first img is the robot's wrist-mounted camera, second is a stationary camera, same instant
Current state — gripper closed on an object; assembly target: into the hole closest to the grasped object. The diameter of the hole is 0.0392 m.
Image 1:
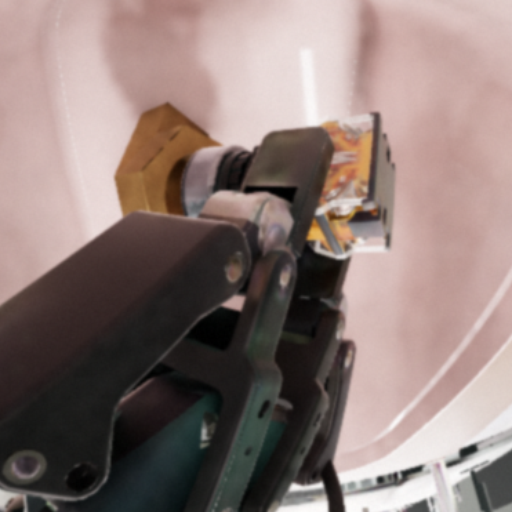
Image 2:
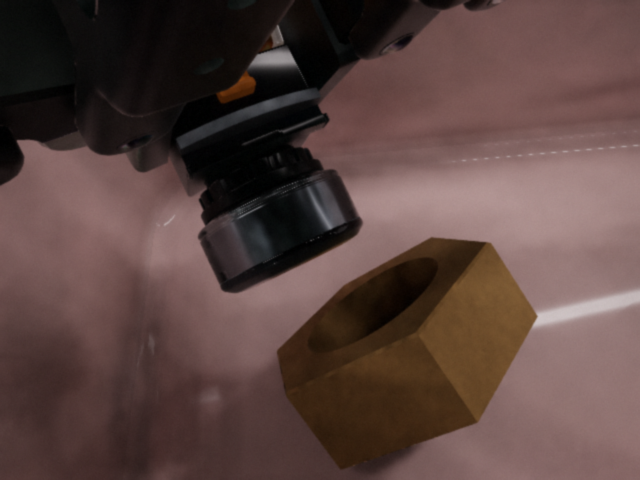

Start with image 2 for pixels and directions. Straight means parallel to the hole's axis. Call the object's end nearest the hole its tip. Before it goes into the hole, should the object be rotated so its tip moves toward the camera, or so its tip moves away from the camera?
It should be rotated so its tip moves away from the camera.
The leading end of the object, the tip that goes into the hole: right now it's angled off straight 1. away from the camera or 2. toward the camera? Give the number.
2
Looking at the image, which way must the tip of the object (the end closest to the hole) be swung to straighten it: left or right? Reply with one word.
right
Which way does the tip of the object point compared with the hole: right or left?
Left
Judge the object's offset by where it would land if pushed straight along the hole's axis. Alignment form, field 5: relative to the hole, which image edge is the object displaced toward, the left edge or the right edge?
Left edge
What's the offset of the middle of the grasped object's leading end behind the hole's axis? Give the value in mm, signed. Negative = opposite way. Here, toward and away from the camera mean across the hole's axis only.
-11.7
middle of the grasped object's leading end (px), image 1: (206, 193)
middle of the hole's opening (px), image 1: (200, 196)
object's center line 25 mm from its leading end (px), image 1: (264, 191)
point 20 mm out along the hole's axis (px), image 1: (233, 193)
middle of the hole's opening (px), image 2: (370, 302)
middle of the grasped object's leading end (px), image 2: (298, 265)
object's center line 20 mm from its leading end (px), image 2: (259, 185)
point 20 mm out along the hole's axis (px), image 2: (326, 238)
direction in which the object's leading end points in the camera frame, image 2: [0.44, 0.90, -0.02]
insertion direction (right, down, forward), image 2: [0.56, 0.82, 0.12]
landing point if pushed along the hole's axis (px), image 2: (348, 336)
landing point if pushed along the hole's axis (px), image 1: (173, 196)
